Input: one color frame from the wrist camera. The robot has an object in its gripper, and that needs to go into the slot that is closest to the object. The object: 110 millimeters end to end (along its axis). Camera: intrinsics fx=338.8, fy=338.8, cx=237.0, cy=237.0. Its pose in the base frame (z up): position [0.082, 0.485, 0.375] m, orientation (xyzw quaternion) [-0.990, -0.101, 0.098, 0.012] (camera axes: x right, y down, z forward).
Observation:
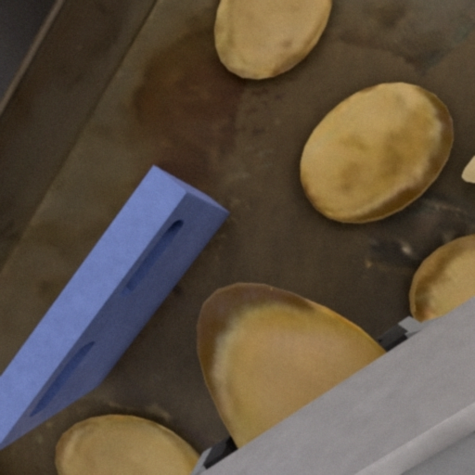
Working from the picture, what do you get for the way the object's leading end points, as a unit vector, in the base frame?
[-0.83, 0.55, -0.07]
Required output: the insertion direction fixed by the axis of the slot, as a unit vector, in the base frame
[-0.89, 0.45, 0.00]
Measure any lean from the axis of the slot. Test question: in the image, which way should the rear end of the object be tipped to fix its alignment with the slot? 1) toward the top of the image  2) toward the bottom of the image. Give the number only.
1
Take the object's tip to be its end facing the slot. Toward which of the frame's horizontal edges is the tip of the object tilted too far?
Toward the top edge
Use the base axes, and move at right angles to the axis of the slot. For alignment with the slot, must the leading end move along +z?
No
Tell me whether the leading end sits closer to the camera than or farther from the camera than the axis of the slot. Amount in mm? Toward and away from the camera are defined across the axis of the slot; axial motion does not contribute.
Closer, 8.8 mm
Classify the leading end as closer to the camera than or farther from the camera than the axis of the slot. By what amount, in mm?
Closer, 8.8 mm
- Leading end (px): (210, 296)
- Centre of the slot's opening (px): (151, 258)
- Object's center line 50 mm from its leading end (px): (296, 392)
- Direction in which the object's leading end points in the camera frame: [-0.68, -0.70, 0.23]
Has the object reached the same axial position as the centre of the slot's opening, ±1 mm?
No
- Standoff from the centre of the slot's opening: 33.1 mm
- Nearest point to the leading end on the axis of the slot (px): (206, 305)
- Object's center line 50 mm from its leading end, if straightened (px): (307, 378)
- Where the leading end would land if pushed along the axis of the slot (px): (153, 247)
